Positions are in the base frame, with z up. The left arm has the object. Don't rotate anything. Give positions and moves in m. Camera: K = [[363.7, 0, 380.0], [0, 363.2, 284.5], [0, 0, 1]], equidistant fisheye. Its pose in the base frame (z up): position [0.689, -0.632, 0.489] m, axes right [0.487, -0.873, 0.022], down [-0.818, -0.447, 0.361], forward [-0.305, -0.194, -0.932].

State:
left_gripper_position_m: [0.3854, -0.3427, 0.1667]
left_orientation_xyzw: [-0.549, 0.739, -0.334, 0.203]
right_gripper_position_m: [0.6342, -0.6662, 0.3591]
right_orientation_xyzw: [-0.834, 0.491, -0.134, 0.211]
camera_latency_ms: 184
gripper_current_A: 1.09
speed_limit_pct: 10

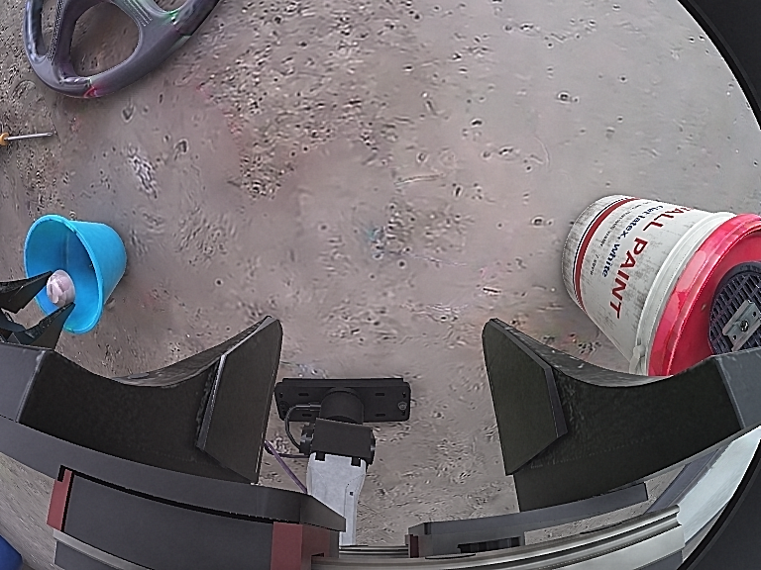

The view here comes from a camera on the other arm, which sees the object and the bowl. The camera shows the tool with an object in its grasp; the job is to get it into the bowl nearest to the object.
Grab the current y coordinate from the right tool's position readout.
-0.6662
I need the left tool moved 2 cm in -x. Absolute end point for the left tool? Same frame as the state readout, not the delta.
[0.3654, -0.3427, 0.1667]
